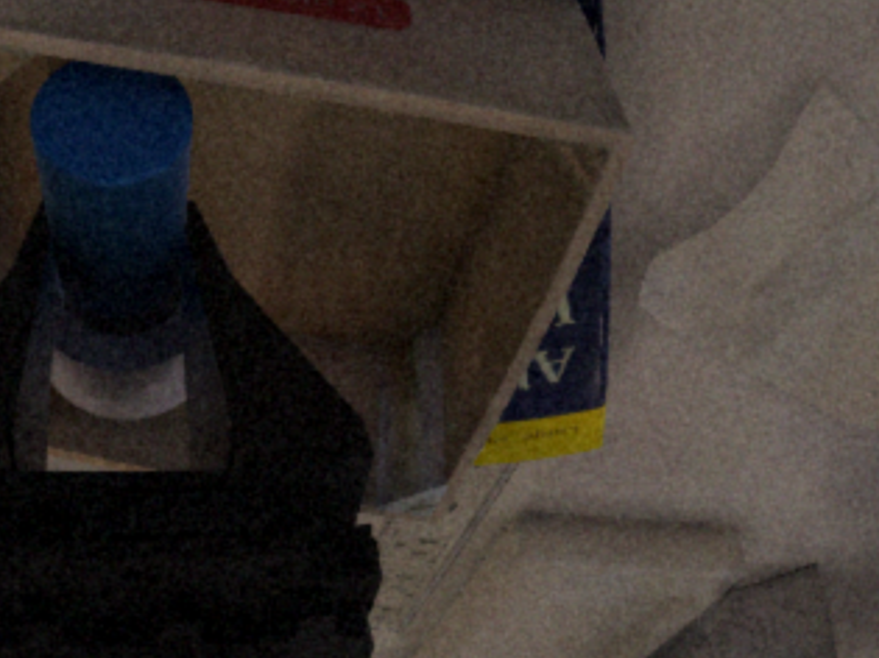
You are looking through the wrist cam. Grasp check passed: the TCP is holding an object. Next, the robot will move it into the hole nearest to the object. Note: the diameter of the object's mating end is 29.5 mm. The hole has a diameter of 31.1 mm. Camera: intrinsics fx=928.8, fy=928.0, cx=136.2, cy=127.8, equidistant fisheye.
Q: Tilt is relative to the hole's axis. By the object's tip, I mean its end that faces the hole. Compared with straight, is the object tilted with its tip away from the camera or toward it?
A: It's tilted with its tip away from the camera.
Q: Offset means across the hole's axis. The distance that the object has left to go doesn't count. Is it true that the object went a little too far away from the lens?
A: Yes
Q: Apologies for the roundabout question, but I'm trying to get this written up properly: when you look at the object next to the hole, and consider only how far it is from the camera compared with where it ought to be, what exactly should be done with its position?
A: Move it closer to the camera
